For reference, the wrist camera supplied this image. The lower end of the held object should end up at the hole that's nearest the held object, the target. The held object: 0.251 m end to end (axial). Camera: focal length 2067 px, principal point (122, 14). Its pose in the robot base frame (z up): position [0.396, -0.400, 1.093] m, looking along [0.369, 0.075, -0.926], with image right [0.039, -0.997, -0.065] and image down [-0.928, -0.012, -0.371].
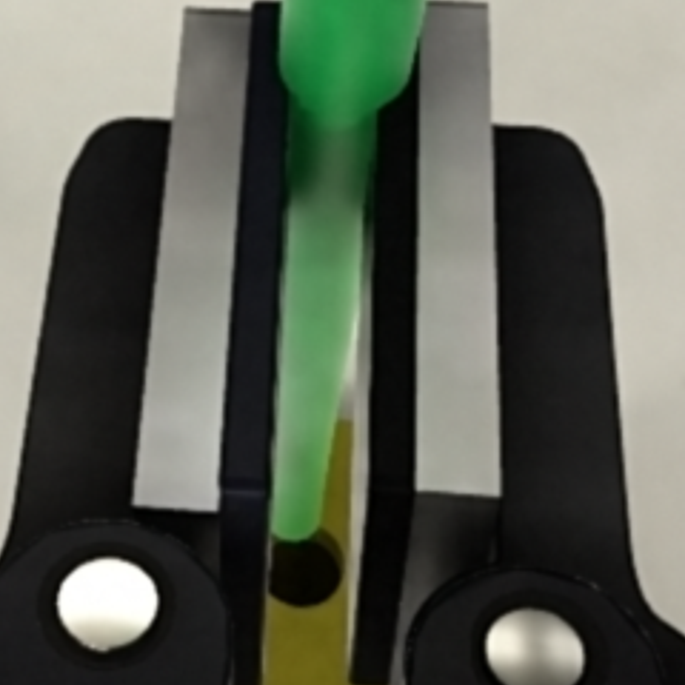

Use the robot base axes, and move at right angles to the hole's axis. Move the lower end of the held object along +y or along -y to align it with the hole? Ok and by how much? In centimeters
-y, 0.15 cm

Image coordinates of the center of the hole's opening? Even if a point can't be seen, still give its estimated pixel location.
(300, 564)

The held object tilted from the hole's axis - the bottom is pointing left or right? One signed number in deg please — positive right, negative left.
-0.5

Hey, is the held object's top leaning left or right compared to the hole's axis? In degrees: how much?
Right, 0.5 deg

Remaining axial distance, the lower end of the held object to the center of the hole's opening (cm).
Hard to tell from nearly end-on: probably 0.60 to 3.90 cm. A side view would settle it.

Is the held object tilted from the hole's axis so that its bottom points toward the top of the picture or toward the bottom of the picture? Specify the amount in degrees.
0.0 deg

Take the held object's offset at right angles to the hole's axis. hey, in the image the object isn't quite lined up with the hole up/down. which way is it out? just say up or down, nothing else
up

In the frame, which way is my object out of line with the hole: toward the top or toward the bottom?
top

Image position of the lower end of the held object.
(292, 514)

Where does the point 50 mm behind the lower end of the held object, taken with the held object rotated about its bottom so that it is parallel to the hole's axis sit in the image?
(297, 453)

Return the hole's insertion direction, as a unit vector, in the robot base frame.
[0.00, 0.00, -1.00]

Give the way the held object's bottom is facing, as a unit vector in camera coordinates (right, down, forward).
[0.06, 0.37, 0.93]

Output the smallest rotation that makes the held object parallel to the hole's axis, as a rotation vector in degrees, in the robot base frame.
[-1, 0, 0]

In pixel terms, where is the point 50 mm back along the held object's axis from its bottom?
(301, 453)
